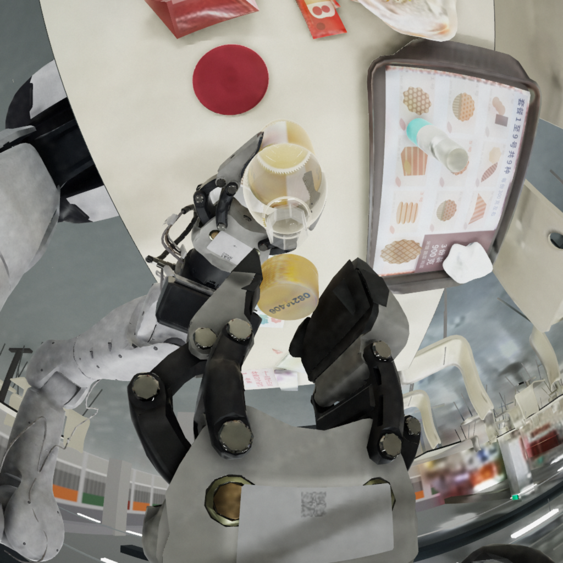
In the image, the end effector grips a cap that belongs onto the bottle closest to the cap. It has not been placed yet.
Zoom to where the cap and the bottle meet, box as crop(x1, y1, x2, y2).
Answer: crop(230, 190, 360, 320)
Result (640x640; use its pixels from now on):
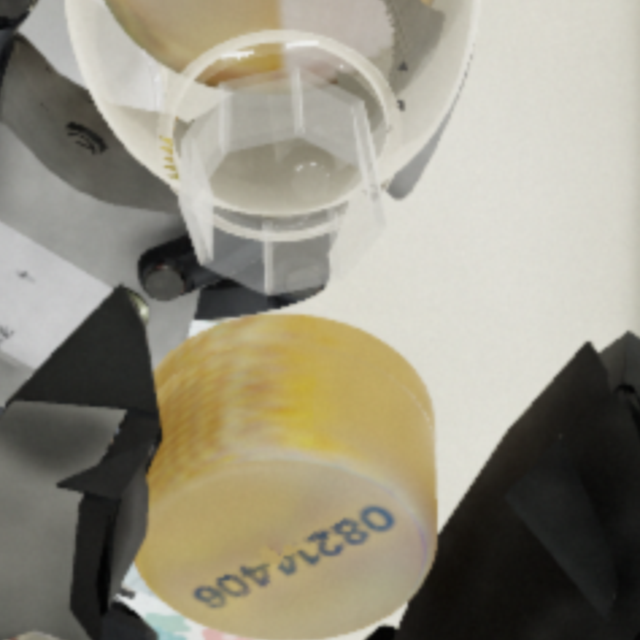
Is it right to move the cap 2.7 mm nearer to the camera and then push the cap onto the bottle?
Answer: No. Tilt the cap's tail end 4 deg to the right, pivoting on its leading end. Then make that move, and slide it straight on.
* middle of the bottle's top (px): [283, 216]
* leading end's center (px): [287, 422]
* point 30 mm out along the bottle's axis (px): [293, 398]
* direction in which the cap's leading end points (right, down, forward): [0.05, -0.72, 0.69]
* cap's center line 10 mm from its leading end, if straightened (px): [290, 497]
